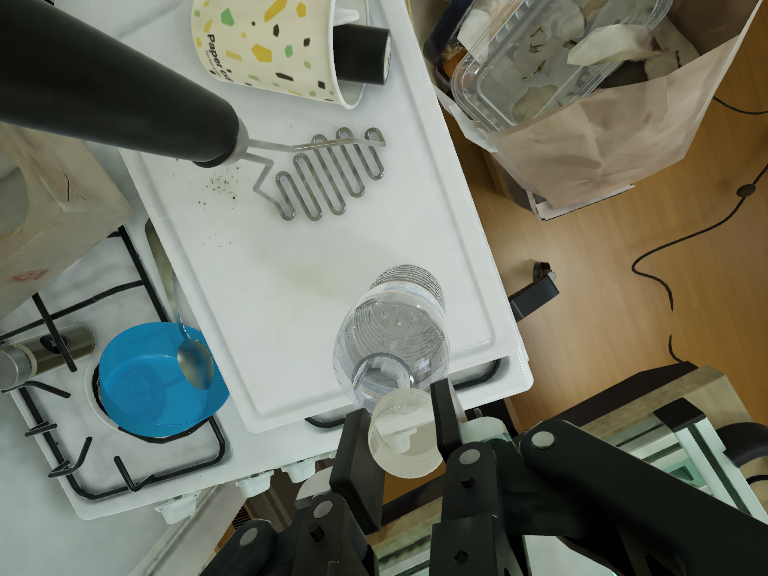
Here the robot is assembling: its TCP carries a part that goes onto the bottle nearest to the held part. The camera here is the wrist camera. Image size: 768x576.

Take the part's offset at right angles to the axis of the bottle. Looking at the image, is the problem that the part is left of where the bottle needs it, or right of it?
It's right of it.

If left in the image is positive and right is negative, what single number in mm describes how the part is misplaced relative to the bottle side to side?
-13.7 mm

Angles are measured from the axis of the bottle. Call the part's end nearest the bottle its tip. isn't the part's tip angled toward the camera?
no
